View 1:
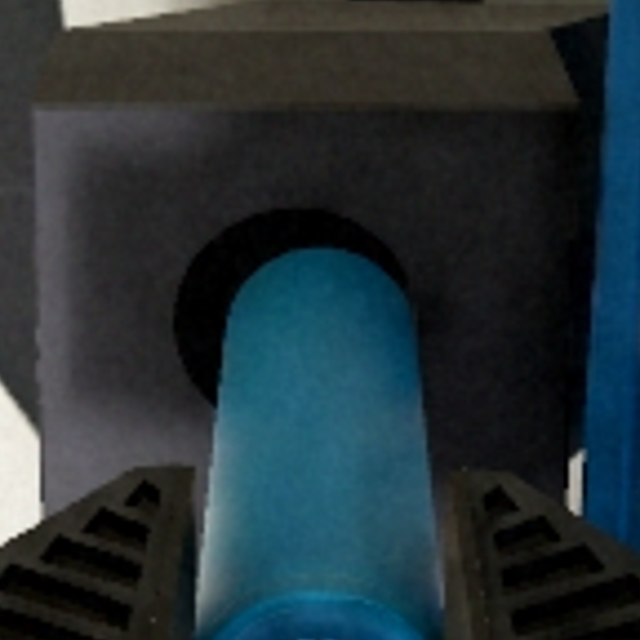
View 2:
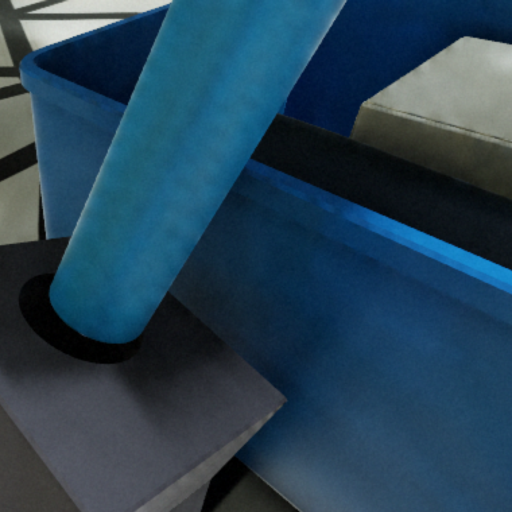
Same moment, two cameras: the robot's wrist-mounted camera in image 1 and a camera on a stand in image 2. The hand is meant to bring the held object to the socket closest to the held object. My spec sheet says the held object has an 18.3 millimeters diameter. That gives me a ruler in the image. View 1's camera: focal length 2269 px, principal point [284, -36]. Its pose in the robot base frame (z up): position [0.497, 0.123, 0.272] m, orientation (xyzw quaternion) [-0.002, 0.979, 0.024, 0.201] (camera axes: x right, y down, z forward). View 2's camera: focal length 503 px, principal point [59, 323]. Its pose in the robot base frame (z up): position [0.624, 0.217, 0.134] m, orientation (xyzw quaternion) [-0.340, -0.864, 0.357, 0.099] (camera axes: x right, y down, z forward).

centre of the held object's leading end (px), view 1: [320, 333]
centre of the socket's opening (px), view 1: [295, 323]
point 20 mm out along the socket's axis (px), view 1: [296, 409]
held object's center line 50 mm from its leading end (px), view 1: [319, 594]
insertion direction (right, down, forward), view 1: [0.00, -0.23, 0.97]
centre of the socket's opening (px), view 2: [82, 314]
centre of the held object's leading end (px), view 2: [95, 309]
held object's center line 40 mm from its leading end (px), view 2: [211, 86]
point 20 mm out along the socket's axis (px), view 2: [129, 220]
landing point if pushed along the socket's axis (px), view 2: [93, 314]
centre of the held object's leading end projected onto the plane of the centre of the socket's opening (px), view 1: [320, 328]
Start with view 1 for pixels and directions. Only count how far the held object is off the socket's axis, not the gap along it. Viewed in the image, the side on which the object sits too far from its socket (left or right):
Right
